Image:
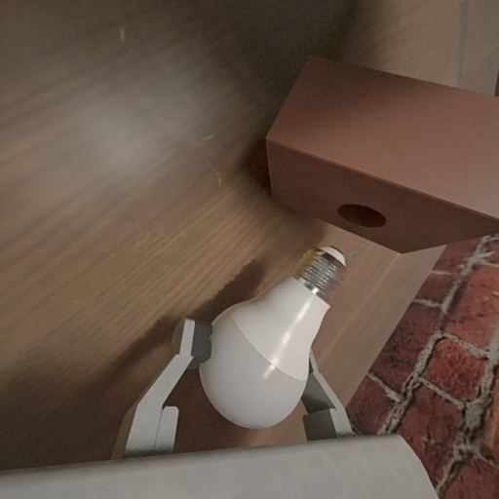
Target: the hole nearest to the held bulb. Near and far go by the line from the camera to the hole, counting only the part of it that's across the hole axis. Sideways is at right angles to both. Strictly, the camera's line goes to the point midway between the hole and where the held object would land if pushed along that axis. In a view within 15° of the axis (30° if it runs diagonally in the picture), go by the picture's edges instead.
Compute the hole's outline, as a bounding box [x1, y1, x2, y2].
[337, 203, 386, 227]
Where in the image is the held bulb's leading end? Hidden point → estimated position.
(336, 249)
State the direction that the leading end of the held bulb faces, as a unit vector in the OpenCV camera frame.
[0.62, -0.79, -0.01]
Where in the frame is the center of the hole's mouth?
(360, 216)
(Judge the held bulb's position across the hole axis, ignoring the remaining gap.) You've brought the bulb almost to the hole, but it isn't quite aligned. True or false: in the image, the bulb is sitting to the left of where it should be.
True
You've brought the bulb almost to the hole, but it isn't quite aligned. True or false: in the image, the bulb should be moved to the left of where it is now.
False
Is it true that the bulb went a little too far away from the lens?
No
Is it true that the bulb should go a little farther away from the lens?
Yes
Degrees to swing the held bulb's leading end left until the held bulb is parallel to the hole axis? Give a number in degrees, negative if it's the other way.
11
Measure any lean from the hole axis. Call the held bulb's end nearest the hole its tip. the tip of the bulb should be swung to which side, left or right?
left
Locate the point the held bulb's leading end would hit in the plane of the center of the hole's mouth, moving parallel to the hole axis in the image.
(355, 211)
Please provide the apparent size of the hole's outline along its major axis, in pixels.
51
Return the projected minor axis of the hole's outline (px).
20
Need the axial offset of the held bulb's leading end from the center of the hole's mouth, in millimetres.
24.3
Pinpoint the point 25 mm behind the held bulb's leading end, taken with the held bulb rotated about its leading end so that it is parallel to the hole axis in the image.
(317, 289)
